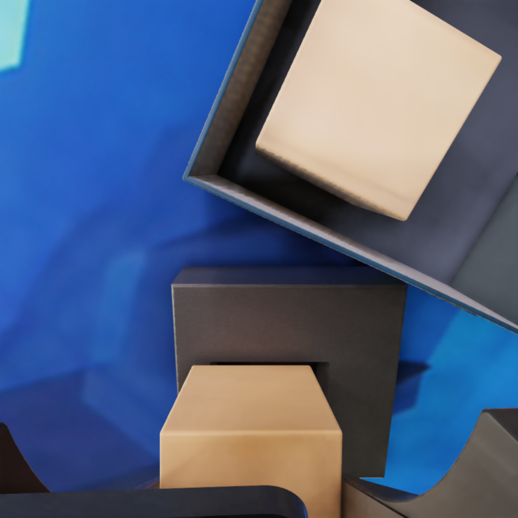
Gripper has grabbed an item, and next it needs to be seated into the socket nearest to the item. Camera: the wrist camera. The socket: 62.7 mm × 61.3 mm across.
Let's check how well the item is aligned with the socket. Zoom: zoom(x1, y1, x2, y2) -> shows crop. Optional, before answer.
zoom(130, 268, 380, 518)
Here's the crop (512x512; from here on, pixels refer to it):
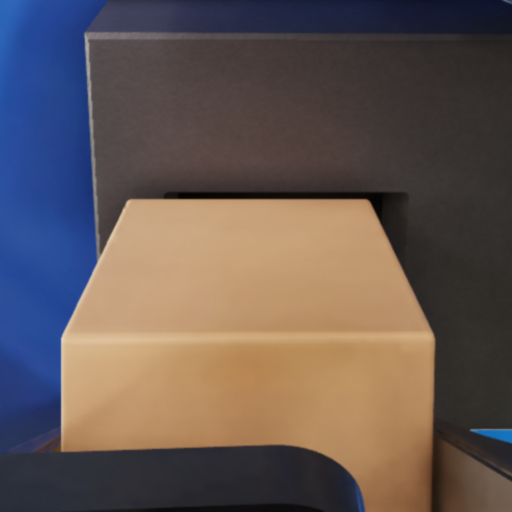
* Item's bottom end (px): x=248, y=319
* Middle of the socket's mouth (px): x=284, y=300
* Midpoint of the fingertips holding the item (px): x=241, y=429
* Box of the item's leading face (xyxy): [127, 197, 370, 439]
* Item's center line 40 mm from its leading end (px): x=247, y=433
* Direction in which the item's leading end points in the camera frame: [-0.02, -0.05, 1.00]
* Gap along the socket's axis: 11.0 mm
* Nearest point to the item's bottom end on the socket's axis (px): x=286, y=331
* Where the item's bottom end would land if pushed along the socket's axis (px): x=248, y=288

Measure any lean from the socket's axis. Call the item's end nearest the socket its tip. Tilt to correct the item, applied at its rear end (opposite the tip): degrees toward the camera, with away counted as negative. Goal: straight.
-11°

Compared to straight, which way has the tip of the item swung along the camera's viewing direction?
Away from the camera

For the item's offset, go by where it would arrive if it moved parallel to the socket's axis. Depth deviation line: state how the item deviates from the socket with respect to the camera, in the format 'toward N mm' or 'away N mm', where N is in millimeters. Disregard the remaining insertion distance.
toward 3.8 mm

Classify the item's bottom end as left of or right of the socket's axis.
Left

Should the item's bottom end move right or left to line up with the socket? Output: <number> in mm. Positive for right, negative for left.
9.3
